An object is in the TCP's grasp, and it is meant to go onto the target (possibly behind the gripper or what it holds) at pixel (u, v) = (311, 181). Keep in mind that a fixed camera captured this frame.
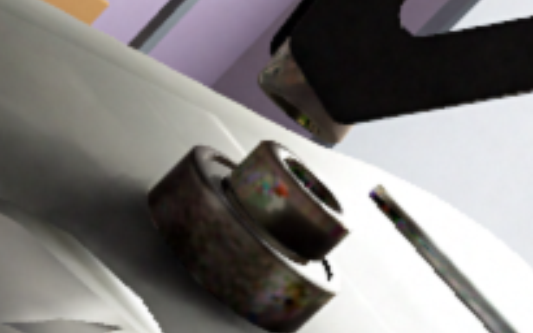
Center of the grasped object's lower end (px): [295, 113]
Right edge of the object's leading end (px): [337, 147]
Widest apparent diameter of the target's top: 127 px
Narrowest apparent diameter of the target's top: 23 px
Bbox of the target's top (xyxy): [264, 136, 356, 228]
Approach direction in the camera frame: [-0.71, 0.69, 0.15]
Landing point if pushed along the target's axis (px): [271, 137]
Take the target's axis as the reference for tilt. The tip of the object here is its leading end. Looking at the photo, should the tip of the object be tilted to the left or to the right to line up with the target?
To the left.
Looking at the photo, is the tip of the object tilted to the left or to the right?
To the right.
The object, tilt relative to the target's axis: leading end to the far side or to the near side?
Near side
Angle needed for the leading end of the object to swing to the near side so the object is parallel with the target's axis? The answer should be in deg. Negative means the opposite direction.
-16.6
